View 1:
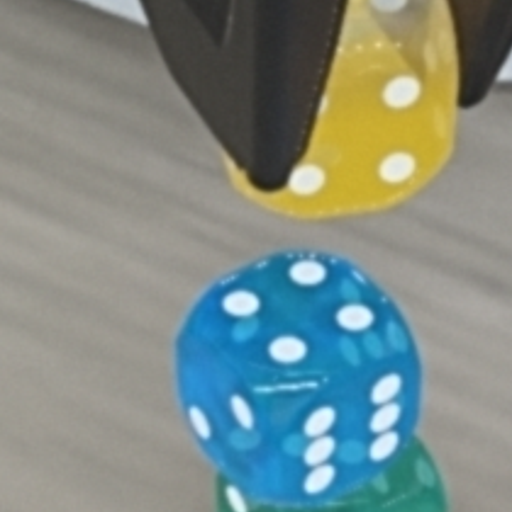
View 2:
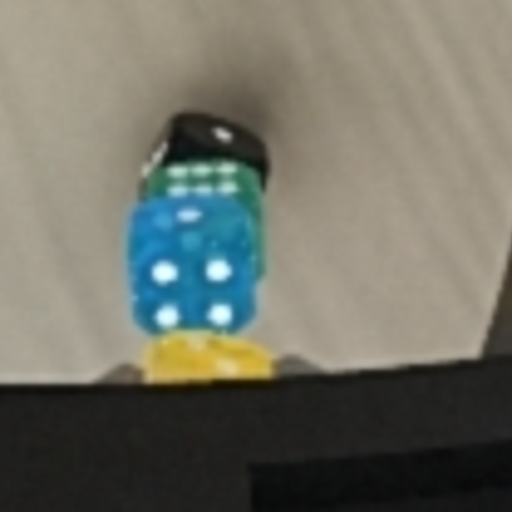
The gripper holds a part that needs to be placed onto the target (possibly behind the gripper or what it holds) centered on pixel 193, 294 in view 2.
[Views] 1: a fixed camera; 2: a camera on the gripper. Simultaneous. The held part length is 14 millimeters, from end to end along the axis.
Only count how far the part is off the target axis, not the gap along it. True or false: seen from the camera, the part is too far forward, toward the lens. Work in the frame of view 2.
False
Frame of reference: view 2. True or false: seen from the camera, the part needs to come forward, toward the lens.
True
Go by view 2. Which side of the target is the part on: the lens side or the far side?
the far side
